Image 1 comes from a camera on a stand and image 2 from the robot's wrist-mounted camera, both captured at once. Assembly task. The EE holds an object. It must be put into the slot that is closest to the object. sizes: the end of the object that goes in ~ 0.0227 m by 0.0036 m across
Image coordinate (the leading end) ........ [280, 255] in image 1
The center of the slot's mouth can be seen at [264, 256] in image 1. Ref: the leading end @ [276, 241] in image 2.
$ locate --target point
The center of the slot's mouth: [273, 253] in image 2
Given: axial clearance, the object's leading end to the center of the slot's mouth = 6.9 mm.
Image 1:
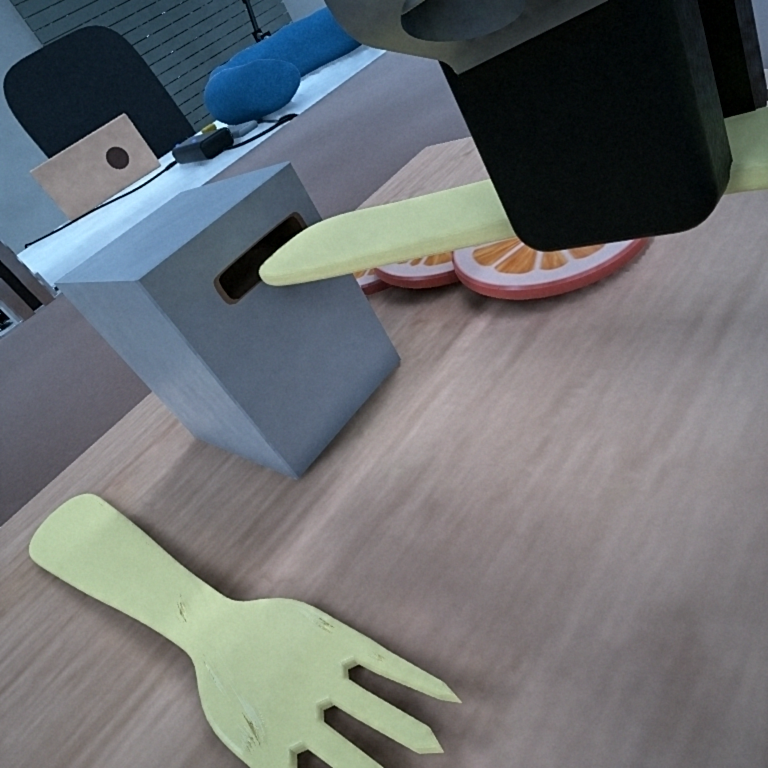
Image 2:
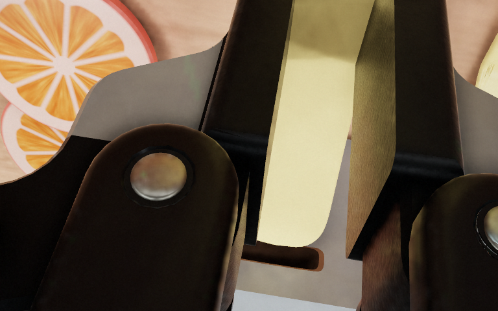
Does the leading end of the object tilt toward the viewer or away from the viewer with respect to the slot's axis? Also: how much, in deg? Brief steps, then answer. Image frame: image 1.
Leading end at [280, 255]
50 mm back along its center line: [446, 214]
If it were straight, that would be at [454, 242]
The difference has a component of 5.7 px toward the viewer
At about 4.11 px/mm, that's 5.7 / 4.11 = 1.4 mm
Its back end leans asin(1.4 / 50) = 2° that way, so its leading end points away from the viewer
Answer: 2 degrees away
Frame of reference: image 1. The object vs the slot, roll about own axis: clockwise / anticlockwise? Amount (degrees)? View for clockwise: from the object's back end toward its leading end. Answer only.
1 degree clockwise
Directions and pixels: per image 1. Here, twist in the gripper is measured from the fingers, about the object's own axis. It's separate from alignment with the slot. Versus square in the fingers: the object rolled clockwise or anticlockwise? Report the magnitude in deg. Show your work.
Across its leading end, its midline runs from [276, 249] to [284, 261]
Square in the fingers, that would run from [276, 249] to [284, 261]
So it's rolled about 0°
Answer: 0 degrees
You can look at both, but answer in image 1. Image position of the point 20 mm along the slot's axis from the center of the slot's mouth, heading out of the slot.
[316, 252]
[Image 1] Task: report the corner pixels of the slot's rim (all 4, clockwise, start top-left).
[215, 278], [293, 212], [308, 237], [233, 303]
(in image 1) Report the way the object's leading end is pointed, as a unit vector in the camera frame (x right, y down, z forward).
[-0.66, -0.04, 0.75]
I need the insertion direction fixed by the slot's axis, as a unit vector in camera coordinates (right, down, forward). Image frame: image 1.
[-0.69, -0.12, 0.72]
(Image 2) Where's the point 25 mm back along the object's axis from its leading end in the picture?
[285, 195]
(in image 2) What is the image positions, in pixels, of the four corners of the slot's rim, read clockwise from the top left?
[231, 235], [319, 249], [318, 271], [227, 256]
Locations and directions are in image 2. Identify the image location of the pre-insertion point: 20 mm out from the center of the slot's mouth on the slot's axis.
[281, 214]
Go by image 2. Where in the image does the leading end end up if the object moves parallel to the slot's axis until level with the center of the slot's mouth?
[274, 253]
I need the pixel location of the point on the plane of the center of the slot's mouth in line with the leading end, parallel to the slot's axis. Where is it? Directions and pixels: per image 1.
[264, 256]
